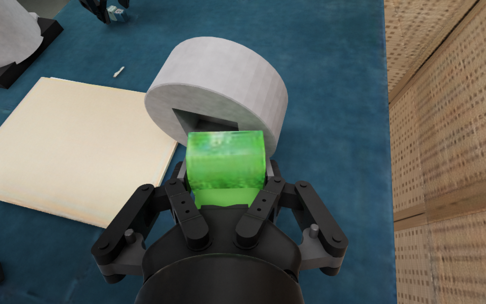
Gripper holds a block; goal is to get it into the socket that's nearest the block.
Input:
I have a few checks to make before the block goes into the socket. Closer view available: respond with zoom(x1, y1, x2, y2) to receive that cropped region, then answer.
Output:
zoom(120, 90, 330, 300)
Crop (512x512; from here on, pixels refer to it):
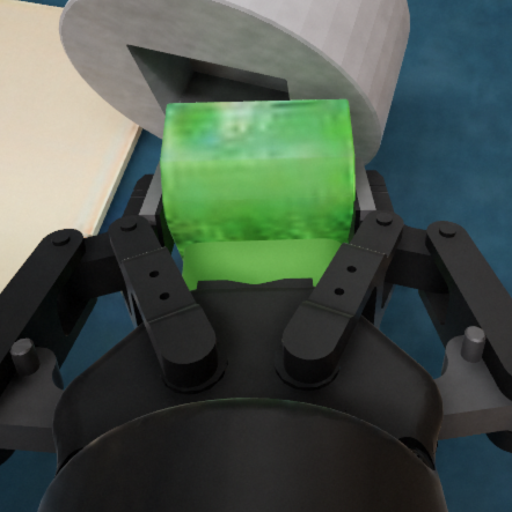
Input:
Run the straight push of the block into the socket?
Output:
No. Swing the block's back end 16° to the left and 13° further from the camera, pivoting on its leading end. Roll it 3° anticlockwise, as seen from its back end. Shift the block 22.0 mm to the left and 10.0 mm further from the camera. Then push it straight in.
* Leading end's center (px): x=261, y=148
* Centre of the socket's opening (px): x=219, y=104
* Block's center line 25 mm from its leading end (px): x=262, y=205
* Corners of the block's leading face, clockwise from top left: x=166, y=101, x=348, y=97, x=336, y=184, x=192, y=188
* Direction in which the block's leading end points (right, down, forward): [-0.04, -0.84, 0.55]
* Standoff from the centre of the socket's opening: 15.6 mm
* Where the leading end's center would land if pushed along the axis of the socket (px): x=274, y=114
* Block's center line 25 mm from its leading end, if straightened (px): x=240, y=206
